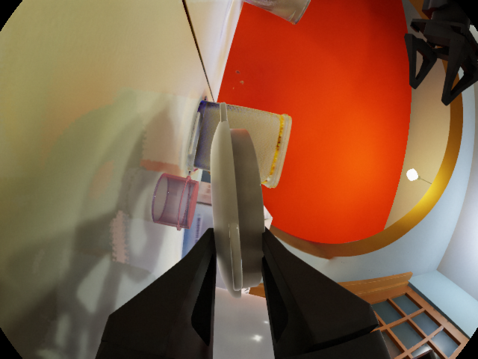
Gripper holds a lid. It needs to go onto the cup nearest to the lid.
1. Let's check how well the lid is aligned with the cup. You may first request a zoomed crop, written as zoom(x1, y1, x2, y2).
zoom(110, 110, 330, 330)
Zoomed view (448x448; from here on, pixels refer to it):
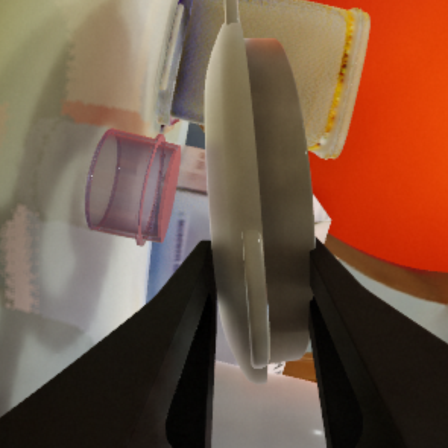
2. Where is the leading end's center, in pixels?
(214, 204)
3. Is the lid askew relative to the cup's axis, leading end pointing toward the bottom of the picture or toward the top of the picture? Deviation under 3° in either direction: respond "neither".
Down
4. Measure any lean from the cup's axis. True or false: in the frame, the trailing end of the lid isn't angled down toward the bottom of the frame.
True
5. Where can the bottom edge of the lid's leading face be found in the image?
(226, 337)
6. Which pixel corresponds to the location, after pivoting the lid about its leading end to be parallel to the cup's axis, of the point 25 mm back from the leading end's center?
(276, 215)
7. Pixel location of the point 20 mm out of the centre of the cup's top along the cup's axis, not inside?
(219, 203)
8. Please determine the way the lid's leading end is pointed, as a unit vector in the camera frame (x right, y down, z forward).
[-0.99, 0.06, -0.09]
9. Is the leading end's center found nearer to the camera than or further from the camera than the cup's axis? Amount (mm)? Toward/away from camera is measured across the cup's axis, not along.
Can't tell exactly from this view: somewhere between 11.0 mm nearer and 16.0 mm further. I'd look again from closer, or from another side.
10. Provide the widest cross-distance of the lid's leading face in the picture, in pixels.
282 px
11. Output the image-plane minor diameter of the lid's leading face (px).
12 px
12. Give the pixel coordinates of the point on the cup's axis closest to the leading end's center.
(214, 202)
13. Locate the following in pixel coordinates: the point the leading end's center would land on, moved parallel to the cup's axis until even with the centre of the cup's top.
(170, 195)
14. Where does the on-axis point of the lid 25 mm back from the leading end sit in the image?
(277, 199)
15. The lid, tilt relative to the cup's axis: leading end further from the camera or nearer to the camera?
Further
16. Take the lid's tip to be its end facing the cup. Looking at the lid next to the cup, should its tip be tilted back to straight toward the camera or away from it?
Its tip should be tilted back toward the camera.
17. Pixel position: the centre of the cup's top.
(171, 194)
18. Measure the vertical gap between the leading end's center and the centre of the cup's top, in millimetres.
18.0 mm
